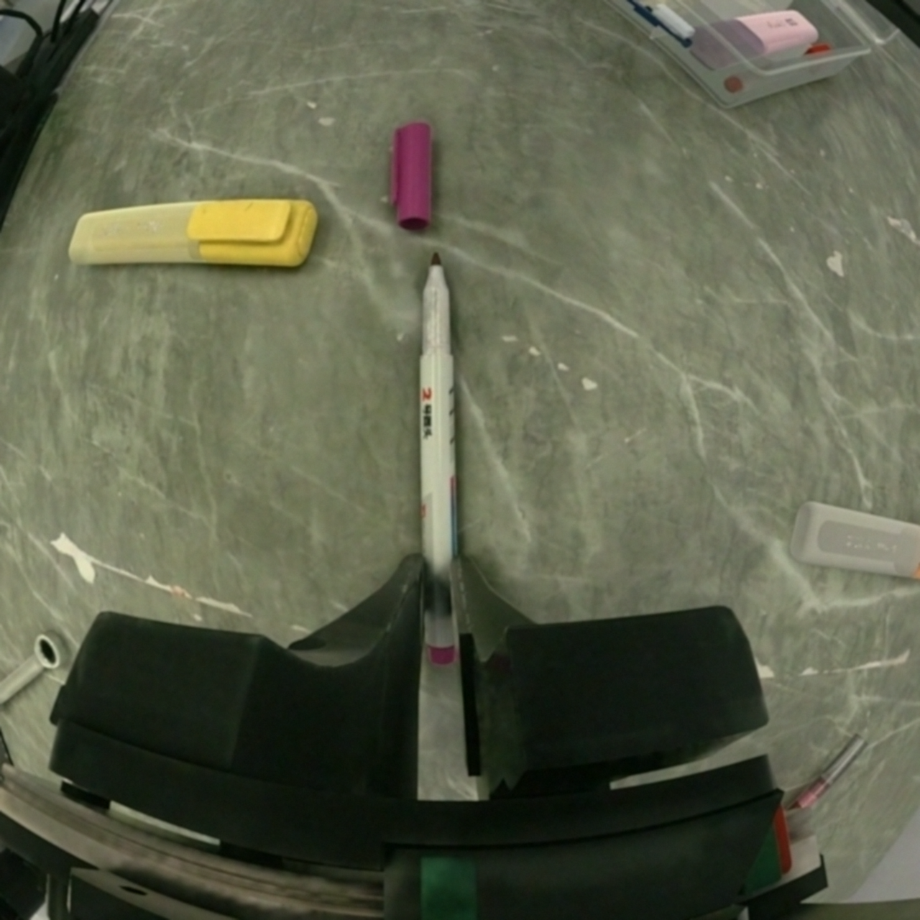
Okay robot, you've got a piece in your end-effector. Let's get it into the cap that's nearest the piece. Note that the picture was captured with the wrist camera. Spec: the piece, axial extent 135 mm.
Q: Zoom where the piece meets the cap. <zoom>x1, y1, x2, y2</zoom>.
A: <zoom>330, 160, 510, 340</zoom>
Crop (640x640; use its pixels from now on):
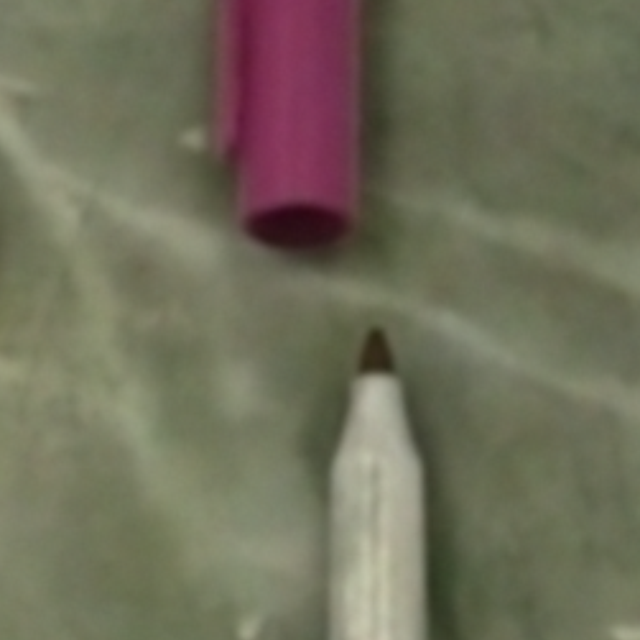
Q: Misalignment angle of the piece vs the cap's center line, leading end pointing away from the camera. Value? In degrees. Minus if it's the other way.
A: 0
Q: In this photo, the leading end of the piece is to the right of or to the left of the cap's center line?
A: right
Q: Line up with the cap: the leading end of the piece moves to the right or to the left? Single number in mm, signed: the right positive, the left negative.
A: -7
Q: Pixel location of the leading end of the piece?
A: (376, 327)
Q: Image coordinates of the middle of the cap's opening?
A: (297, 227)
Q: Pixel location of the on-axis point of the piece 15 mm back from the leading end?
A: (376, 479)
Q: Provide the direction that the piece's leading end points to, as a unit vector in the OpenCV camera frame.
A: [-0.01, -1.00, -0.06]
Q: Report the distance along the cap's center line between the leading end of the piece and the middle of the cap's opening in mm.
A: 11 mm
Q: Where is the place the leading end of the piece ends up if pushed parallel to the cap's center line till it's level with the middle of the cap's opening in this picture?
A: (374, 224)
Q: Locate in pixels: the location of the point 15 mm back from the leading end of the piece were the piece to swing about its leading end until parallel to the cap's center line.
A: (378, 479)
